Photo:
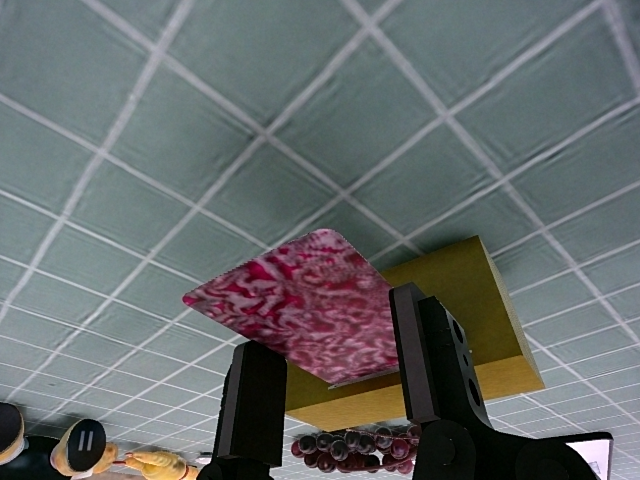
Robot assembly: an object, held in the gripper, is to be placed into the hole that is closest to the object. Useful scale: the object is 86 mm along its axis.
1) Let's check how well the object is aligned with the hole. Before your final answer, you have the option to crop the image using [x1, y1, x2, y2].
[150, 110, 520, 480]
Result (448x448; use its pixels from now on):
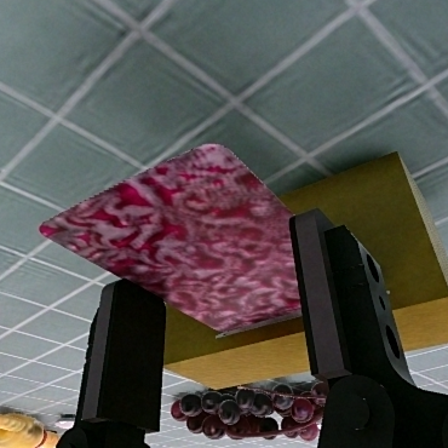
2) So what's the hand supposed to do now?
Shift the object 0.7 mm toward the top of the picture. Then slide it straight in.
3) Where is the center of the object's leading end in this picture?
(291, 313)
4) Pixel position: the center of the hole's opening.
(294, 313)
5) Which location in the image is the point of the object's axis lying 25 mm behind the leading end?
(253, 286)
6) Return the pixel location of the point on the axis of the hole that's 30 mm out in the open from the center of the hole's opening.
(249, 279)
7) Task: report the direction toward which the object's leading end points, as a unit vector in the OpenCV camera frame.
[0.58, 0.54, 0.61]
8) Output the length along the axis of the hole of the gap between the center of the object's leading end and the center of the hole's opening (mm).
1.5 mm
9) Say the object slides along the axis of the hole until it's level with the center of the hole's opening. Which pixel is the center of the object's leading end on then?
(293, 315)
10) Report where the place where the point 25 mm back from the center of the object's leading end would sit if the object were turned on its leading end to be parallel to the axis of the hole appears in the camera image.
(254, 286)
